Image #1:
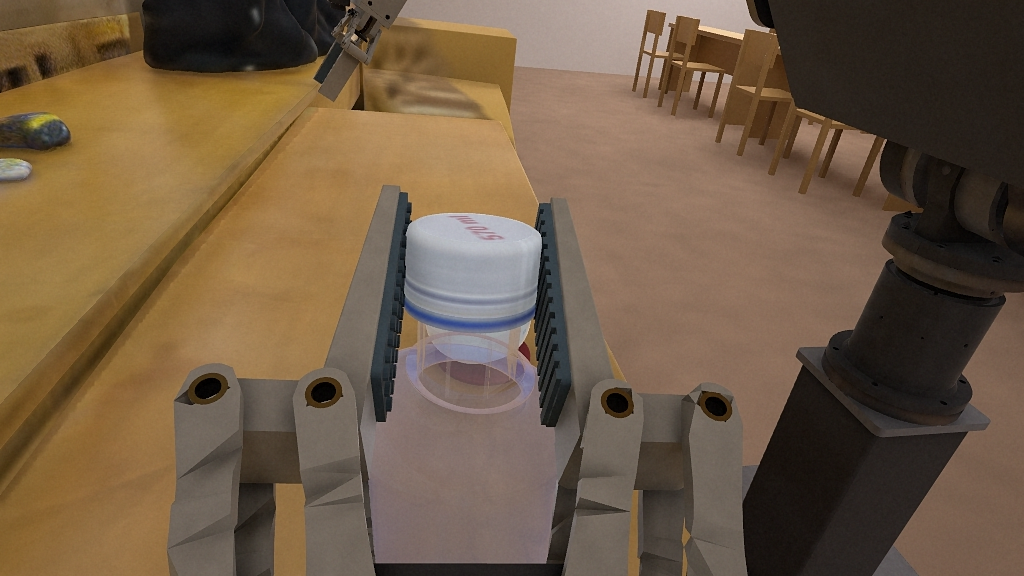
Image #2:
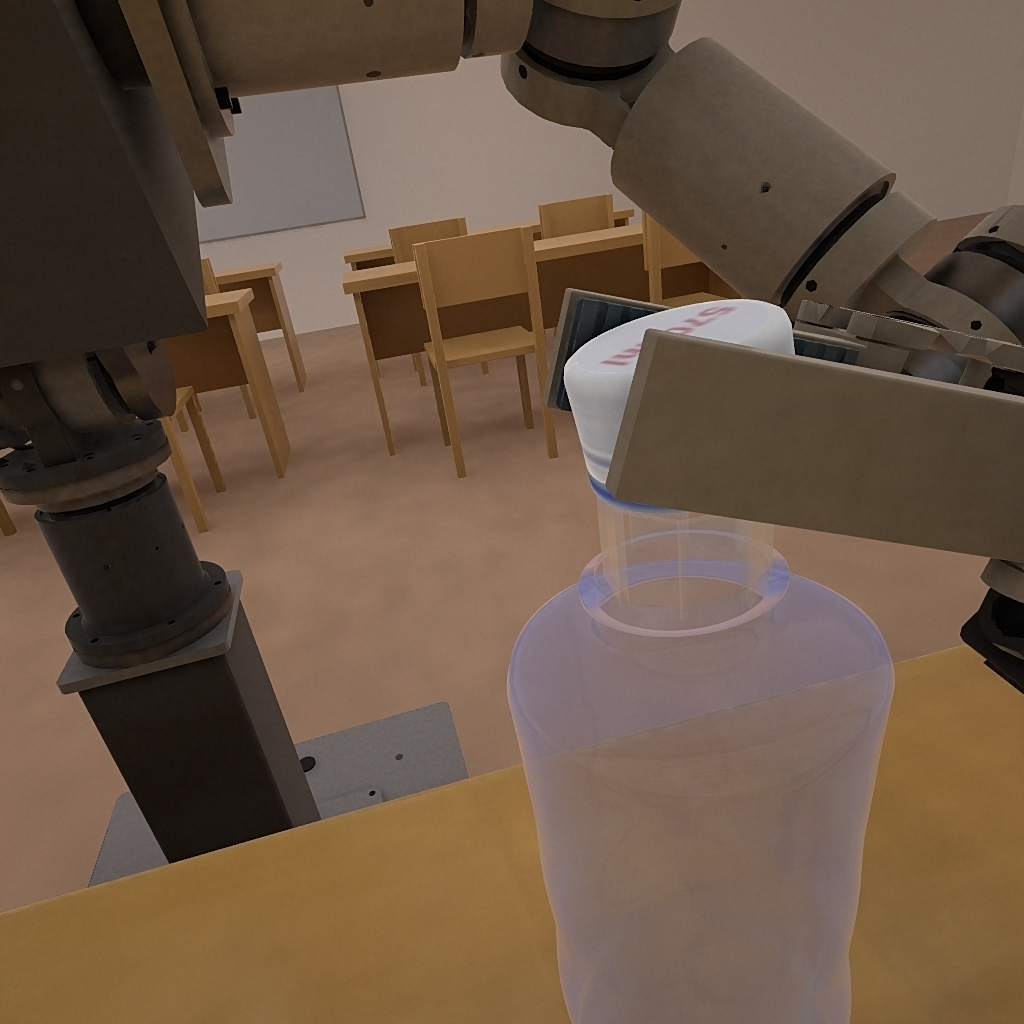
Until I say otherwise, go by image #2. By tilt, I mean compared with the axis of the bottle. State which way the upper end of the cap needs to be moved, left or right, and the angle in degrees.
Right, 9 degrees
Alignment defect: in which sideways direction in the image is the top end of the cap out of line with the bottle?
Left
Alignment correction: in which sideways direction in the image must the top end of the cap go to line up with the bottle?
Right
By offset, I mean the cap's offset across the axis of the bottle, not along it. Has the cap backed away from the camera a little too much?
Yes
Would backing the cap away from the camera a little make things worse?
Yes
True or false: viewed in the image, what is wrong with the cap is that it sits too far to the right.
True
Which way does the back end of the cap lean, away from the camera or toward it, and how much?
Toward the camera, 3 degrees.
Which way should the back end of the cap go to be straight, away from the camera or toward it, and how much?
Away from the camera, 3 degrees.
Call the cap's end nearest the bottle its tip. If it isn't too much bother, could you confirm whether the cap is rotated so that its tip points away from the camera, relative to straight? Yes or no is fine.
Yes
